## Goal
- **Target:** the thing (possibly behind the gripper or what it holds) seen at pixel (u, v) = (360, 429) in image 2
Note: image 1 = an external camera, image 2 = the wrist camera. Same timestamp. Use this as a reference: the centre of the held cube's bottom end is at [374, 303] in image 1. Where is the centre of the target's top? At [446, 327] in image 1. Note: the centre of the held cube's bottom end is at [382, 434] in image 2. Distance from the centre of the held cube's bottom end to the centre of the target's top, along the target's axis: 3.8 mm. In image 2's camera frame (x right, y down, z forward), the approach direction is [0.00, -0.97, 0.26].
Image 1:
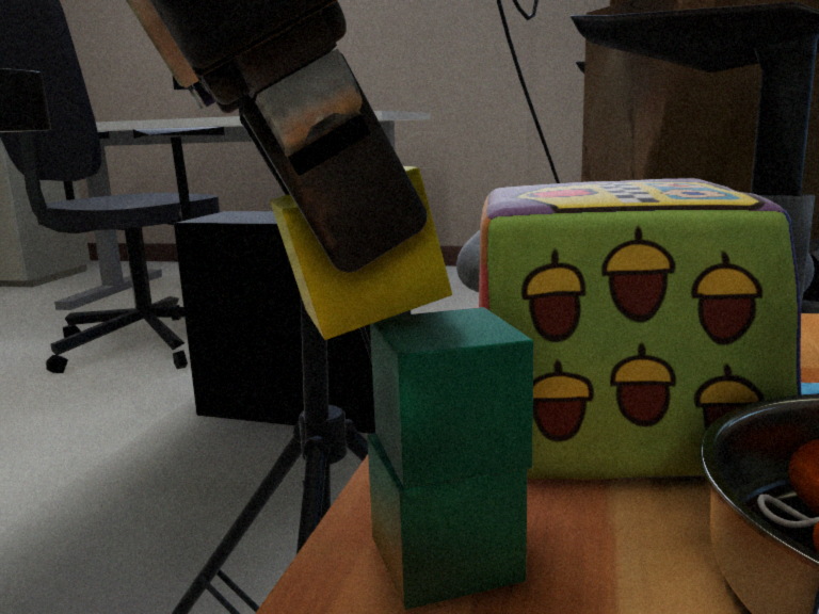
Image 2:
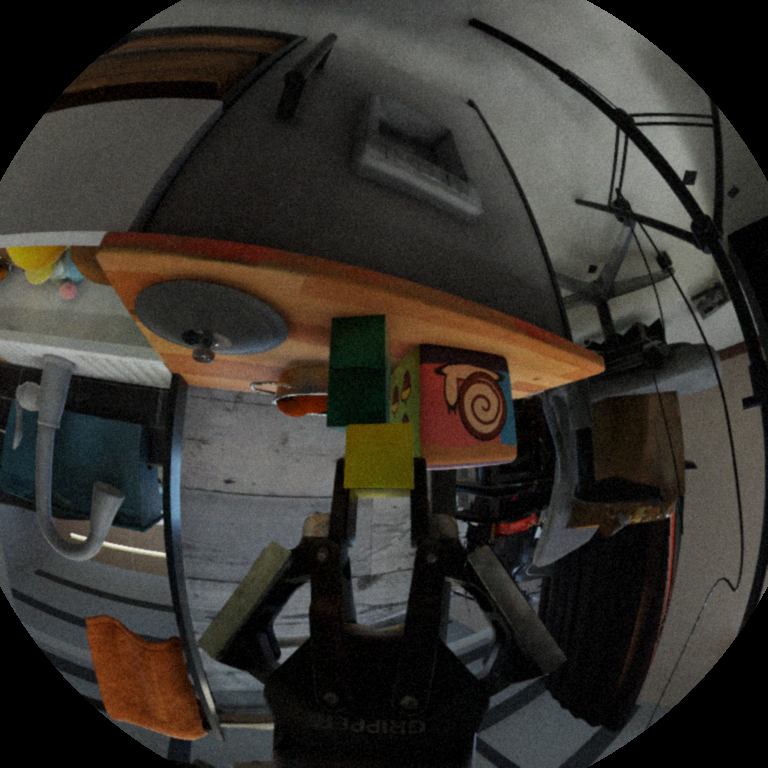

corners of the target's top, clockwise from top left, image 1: [368, 317], [484, 305], [535, 339], [397, 355]
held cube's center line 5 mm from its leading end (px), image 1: [368, 283]
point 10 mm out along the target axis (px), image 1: [445, 283]
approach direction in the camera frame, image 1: [0.03, 0.97, 0.25]
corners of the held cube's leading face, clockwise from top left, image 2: [346, 424], [411, 422], [413, 442], [358, 444]
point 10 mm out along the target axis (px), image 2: [360, 448]
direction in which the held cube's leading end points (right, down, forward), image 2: [0.00, -0.88, 0.48]
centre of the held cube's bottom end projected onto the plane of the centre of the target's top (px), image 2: [382, 426]
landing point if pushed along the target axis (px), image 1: [375, 319]

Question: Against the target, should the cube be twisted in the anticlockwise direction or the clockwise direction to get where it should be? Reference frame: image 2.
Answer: clockwise

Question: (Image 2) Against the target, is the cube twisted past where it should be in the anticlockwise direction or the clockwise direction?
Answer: anticlockwise

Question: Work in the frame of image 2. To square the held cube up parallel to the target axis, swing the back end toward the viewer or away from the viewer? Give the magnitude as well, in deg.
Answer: away, 13.5°

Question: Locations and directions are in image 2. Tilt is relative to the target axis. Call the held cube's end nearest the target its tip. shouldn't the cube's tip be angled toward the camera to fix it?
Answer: yes

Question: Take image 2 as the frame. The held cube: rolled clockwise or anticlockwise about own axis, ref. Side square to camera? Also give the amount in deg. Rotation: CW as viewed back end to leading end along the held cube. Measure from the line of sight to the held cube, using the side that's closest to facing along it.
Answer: anticlockwise, 6.5°

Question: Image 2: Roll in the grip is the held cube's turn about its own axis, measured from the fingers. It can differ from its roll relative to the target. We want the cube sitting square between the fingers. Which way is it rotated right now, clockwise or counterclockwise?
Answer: Right now it's rotated counterclockwise, by 1.7°.

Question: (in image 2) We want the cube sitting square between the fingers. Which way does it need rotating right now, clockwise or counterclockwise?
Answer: It needs rotating clockwise, by 1.7°.

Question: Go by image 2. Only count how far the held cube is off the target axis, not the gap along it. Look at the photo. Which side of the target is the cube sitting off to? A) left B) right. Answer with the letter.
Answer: B

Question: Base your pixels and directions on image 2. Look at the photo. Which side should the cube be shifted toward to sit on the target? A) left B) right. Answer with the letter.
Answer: A

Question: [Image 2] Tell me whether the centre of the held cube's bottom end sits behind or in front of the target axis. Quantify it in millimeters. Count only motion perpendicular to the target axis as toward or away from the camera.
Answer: in front, 14.8 mm

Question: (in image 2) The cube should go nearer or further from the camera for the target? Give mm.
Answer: Further, 14.8 mm.
